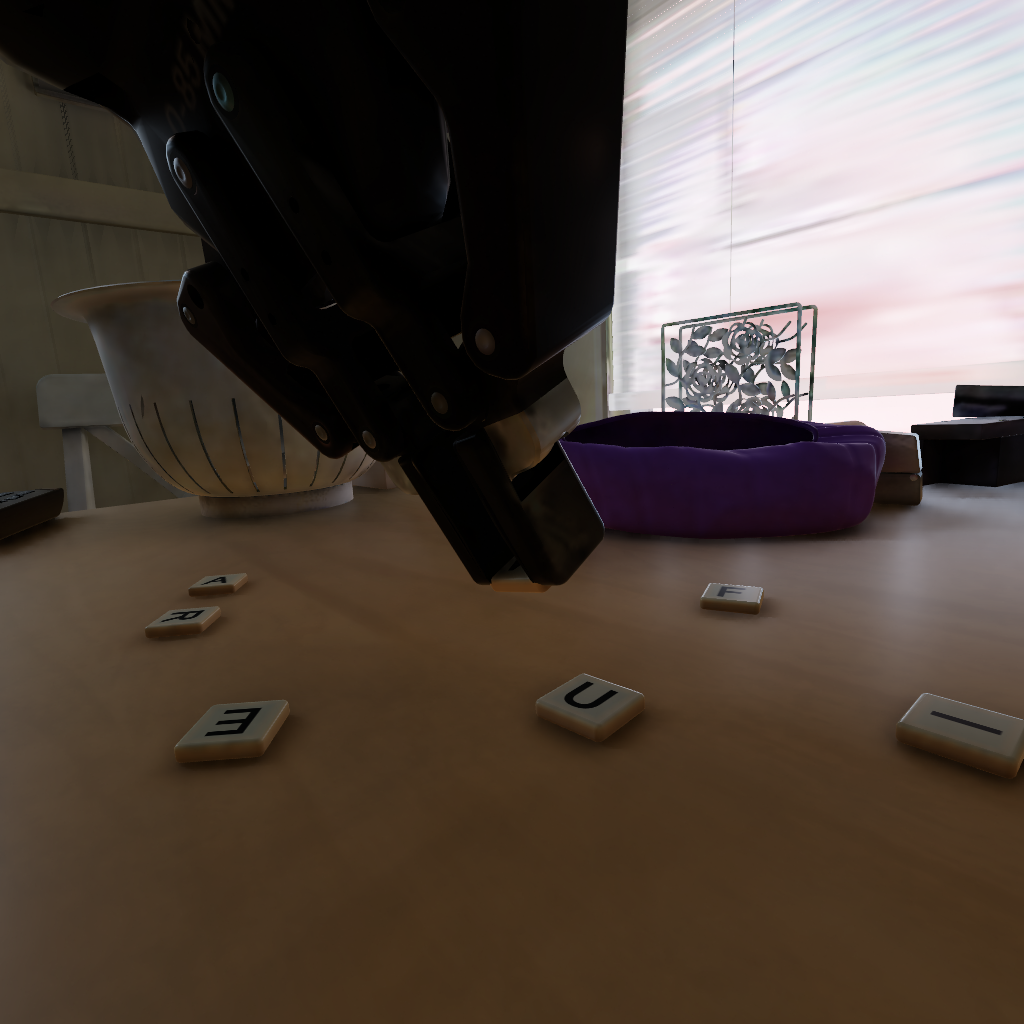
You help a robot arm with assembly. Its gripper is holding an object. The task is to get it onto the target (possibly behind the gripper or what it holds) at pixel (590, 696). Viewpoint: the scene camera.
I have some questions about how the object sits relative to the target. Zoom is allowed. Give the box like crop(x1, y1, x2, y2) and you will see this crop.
crop(390, 510, 700, 820)
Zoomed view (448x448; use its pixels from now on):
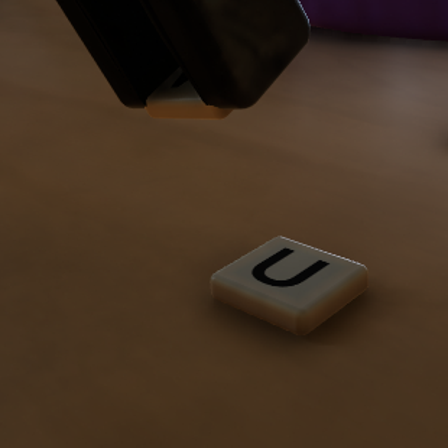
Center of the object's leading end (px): (219, 87)
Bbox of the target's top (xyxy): [205, 232, 372, 315]
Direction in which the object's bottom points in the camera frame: [0.46, 0.85, 0.27]
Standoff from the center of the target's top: 28 mm
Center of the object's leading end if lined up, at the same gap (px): (283, 98)
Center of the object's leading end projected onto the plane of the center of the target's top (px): (227, 248)
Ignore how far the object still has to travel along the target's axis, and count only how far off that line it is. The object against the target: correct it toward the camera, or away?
toward the camera
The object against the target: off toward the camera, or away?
away
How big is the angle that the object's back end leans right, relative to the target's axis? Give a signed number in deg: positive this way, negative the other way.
-23.3
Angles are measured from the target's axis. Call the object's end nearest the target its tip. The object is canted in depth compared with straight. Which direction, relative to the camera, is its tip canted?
Away from the camera
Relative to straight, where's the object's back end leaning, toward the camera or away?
It's leaning toward the camera.
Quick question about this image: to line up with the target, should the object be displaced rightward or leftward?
It should be displaced rightward.
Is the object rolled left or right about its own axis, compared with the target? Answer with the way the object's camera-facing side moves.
Left
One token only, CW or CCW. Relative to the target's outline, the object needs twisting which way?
CCW
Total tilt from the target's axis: 25.1°
